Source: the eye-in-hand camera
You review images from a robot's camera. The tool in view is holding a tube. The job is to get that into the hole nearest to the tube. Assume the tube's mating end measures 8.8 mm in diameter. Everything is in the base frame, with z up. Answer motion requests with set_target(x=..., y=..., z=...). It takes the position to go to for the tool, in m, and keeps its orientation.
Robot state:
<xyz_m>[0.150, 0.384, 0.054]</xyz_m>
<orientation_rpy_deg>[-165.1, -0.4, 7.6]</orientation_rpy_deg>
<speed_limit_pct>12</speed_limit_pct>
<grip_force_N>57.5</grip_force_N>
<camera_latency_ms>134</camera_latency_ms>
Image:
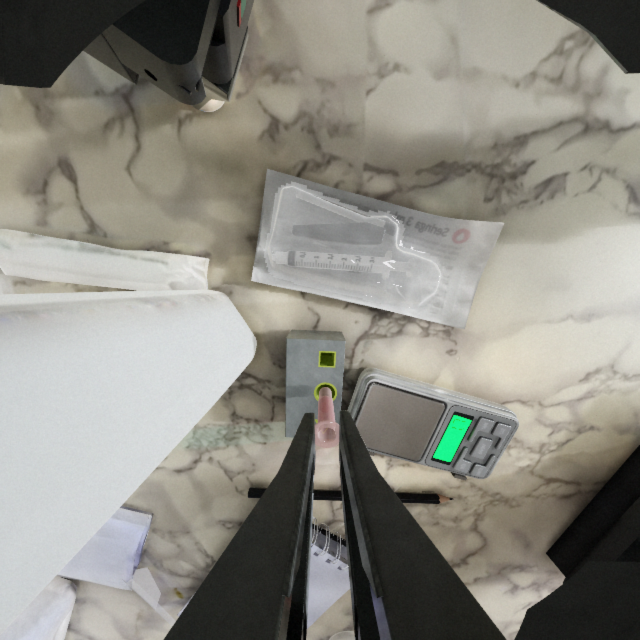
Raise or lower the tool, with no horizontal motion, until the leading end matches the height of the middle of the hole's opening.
set_target(x=0.150, y=0.384, z=0.049)
